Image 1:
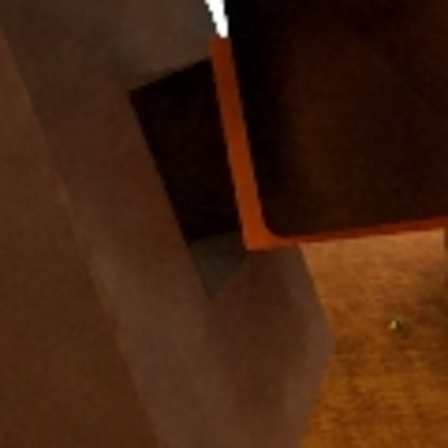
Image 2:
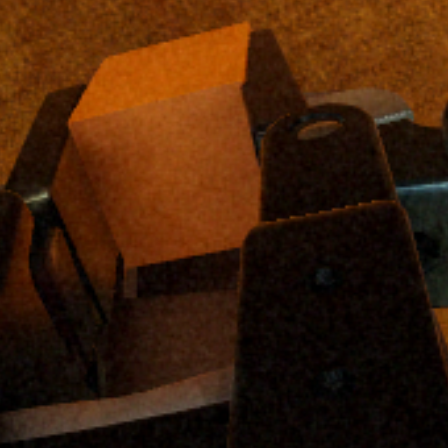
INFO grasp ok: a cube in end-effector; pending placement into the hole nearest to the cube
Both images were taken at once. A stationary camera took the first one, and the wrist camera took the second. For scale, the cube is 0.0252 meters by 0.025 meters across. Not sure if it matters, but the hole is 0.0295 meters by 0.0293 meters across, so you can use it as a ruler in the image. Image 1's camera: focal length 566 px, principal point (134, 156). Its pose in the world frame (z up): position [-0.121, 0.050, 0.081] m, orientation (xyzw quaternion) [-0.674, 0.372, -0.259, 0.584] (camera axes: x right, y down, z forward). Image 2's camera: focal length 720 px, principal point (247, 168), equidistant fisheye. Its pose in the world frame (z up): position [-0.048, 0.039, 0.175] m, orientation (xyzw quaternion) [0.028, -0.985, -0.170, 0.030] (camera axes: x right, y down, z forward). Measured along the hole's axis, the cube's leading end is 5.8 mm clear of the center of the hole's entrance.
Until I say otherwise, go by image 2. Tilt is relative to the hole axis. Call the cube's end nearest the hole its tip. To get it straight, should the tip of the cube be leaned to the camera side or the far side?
Lean it 10° to the far side.

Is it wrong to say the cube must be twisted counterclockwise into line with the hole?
No

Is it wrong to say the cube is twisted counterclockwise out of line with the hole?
Yes

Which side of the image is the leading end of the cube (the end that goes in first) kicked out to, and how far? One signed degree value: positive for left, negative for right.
-12°

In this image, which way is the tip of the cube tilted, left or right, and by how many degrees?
Right, 12 degrees

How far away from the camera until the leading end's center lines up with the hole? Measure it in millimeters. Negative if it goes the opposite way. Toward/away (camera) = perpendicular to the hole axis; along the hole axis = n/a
1.9

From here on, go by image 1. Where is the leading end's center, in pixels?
(241, 139)

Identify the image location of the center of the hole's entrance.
(210, 162)

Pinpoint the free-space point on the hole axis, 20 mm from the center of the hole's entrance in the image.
(350, 119)

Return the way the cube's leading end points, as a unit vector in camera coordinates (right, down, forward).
[-0.93, 0.16, 0.33]

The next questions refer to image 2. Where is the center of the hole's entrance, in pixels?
(210, 227)

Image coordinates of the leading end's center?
(211, 208)

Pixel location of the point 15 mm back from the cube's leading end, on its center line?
(184, 128)

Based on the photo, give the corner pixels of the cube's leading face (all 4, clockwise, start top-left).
(150, 185), (285, 156), (288, 238), (126, 269)

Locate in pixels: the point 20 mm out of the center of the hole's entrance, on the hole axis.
(203, 130)

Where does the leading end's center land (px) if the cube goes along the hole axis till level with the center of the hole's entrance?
(213, 235)

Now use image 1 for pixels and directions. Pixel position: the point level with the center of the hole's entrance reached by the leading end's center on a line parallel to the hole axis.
(205, 151)

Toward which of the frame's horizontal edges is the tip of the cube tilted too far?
Toward the top edge
